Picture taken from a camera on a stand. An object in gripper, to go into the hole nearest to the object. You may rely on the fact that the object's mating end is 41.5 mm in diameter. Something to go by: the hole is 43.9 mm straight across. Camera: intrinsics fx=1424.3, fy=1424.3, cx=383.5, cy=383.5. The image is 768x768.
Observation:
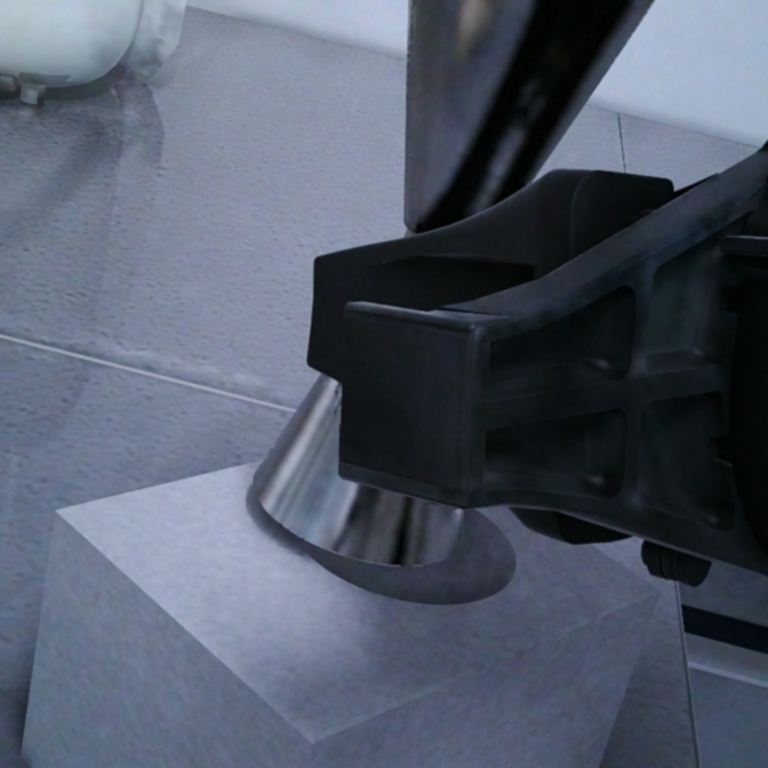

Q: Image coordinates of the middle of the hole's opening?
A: (404, 537)
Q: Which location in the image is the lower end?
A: (358, 506)
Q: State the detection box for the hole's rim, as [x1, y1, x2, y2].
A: [290, 478, 516, 604]
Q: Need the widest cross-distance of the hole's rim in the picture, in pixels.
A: 231 px
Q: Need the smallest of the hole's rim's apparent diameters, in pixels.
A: 115 px
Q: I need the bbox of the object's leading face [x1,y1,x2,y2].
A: [252, 453, 462, 566]
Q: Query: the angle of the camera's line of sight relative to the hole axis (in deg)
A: 60.2°
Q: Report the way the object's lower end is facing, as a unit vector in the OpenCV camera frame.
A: [-0.28, 0.89, 0.36]
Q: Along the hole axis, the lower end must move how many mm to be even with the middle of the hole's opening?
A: 3.3 mm
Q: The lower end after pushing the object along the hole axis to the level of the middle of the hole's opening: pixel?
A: (354, 521)
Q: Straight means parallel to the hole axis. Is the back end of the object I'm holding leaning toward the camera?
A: No.
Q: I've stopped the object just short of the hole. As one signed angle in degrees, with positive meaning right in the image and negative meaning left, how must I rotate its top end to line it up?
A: -3.6°
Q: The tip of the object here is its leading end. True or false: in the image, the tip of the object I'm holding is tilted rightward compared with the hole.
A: False
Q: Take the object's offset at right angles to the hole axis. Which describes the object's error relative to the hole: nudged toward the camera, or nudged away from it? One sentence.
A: It's nudged away from the camera.
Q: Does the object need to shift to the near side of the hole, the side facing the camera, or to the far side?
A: near
